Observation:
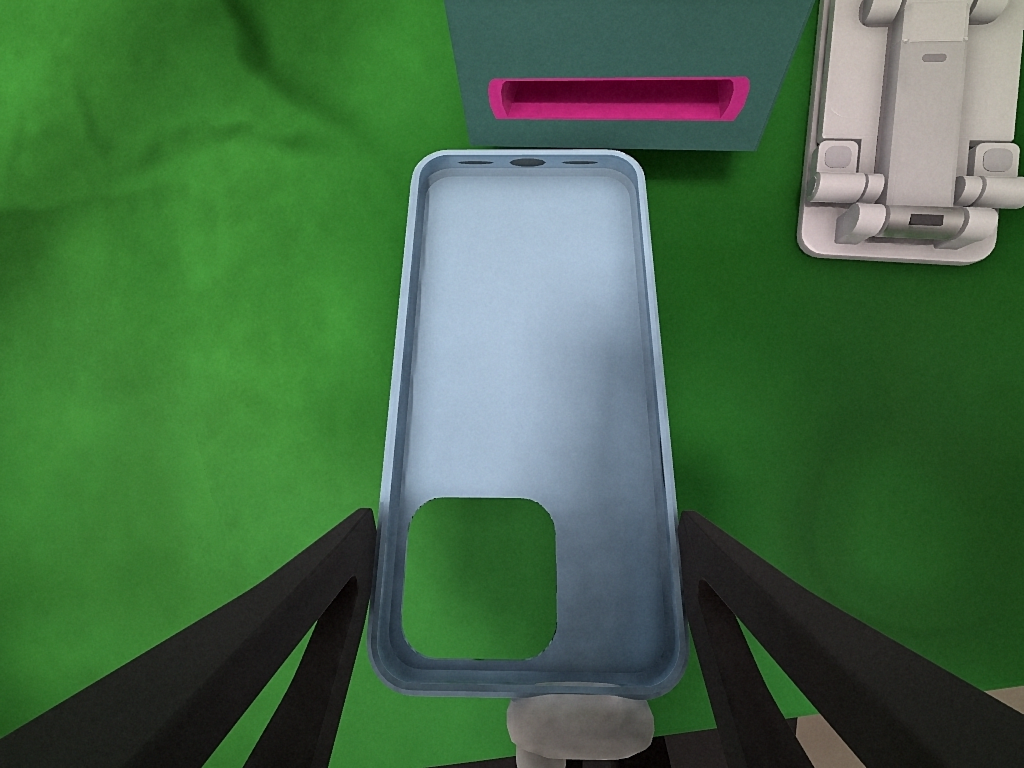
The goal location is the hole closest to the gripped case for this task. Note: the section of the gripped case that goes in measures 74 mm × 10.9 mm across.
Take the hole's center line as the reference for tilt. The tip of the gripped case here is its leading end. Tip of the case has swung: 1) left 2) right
1

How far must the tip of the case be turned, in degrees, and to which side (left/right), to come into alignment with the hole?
11 degrees, right

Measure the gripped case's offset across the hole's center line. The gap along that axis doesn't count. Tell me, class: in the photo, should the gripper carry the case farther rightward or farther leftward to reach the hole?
It should carry it farther rightward.

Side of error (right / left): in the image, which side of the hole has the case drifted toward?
Left

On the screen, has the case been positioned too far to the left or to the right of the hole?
It has been positioned too far to the left.

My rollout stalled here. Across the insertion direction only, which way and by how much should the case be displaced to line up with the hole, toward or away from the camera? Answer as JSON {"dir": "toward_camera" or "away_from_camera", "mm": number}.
{"dir": "toward_camera", "mm": 10.5}

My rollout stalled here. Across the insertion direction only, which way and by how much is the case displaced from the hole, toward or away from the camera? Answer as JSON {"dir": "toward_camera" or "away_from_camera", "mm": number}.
{"dir": "away_from_camera", "mm": 10.5}

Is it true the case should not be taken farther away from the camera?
Yes

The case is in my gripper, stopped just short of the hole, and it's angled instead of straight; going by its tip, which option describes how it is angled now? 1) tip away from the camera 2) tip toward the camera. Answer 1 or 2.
2

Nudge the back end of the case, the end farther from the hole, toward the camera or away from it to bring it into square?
Toward the camera

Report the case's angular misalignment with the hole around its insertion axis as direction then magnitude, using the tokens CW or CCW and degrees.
CW 6
